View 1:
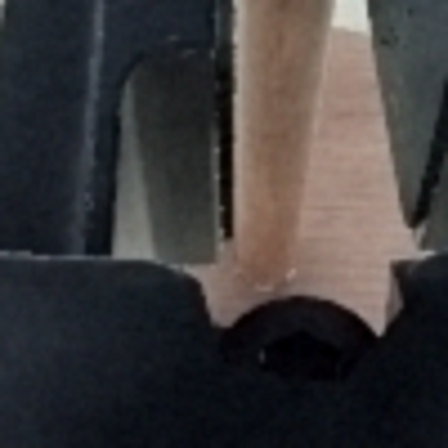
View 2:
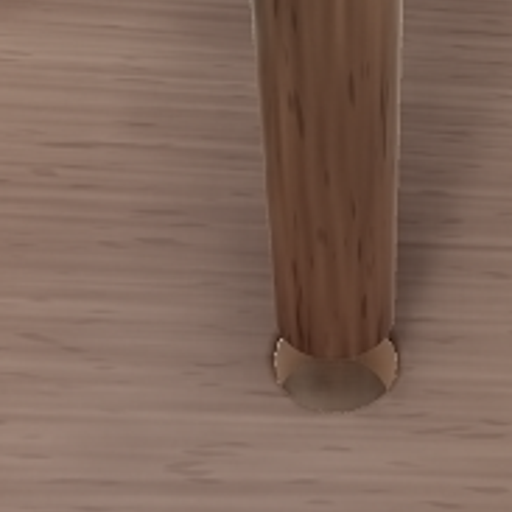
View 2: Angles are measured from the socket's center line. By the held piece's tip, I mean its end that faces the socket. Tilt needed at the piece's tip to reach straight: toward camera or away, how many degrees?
Away, 10.2°
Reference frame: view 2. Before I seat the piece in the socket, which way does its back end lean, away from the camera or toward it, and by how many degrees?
Away from the camera, by 10.2 degrees.
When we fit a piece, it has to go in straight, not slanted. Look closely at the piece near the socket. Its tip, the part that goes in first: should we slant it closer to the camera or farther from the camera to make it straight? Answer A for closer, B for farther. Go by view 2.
B
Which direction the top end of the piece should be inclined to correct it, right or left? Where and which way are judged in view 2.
It should be inclined to the right.
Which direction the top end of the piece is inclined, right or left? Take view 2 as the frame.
It is inclined to the left.
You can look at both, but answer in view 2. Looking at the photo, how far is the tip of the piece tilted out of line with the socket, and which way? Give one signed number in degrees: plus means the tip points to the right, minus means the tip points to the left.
3.0°
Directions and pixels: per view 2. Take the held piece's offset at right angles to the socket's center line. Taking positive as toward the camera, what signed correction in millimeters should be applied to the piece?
+1.8 mm
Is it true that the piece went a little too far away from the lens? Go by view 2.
Yes
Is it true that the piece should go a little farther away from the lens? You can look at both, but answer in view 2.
No
